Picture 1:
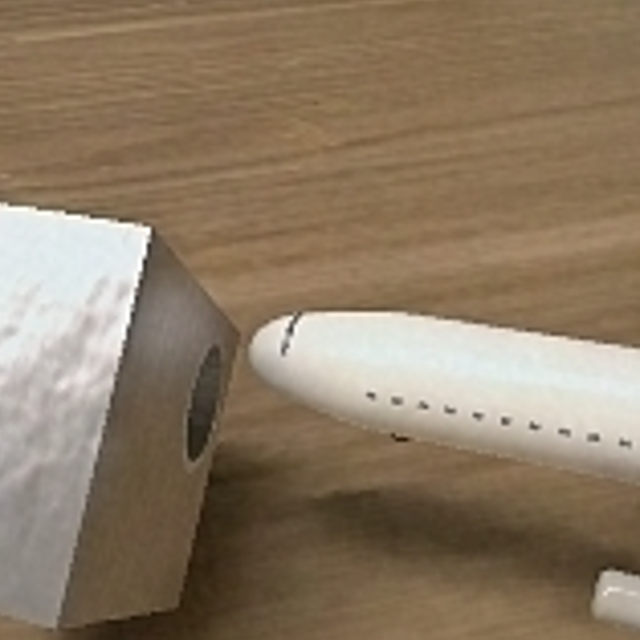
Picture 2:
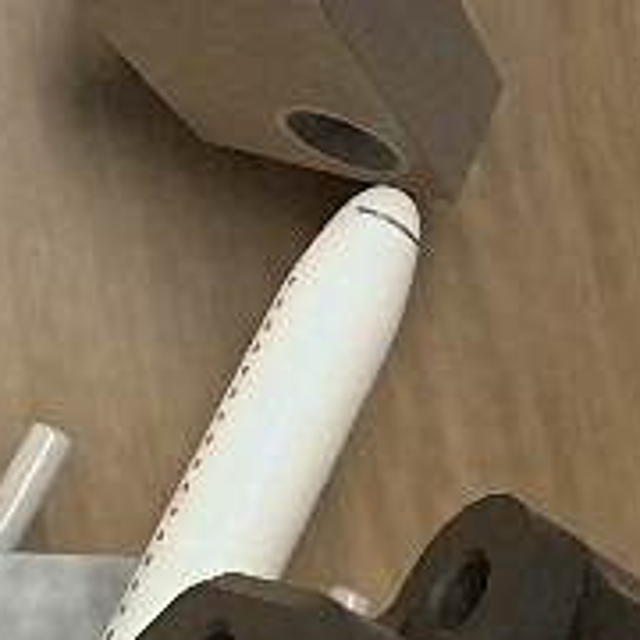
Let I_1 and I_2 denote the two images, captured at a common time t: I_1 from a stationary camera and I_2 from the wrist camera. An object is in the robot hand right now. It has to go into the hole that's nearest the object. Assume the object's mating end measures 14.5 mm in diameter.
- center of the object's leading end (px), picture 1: (248, 347)
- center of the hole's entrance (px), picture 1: (204, 403)
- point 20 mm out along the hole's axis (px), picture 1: (355, 433)
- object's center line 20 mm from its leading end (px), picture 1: (397, 374)
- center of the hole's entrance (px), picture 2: (341, 141)
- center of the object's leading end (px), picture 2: (398, 190)
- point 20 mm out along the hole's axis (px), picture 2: (282, 280)
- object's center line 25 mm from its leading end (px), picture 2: (316, 359)
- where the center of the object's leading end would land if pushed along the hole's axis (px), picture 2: (409, 165)
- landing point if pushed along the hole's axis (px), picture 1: (223, 342)
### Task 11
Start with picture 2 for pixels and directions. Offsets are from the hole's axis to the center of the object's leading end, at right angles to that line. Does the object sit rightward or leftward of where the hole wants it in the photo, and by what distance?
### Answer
Rightward, 9.2 mm
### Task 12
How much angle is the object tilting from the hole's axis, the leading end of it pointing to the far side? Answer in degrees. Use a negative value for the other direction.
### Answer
4.5
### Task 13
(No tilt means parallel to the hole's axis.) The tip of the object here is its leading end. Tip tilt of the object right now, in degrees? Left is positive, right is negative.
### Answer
-3.2°
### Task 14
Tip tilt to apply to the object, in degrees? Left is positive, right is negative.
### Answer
+3.2°
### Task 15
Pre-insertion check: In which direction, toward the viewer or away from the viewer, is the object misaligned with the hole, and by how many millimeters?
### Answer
Toward the viewer, 1.8 mm
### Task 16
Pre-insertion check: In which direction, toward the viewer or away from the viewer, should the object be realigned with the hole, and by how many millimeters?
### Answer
Away from the viewer, 1.8 mm
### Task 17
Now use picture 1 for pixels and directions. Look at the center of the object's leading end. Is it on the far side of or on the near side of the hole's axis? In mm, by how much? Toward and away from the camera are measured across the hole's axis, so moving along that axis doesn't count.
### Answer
3.8 mm to the far side
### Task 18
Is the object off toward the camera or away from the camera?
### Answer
away from the camera
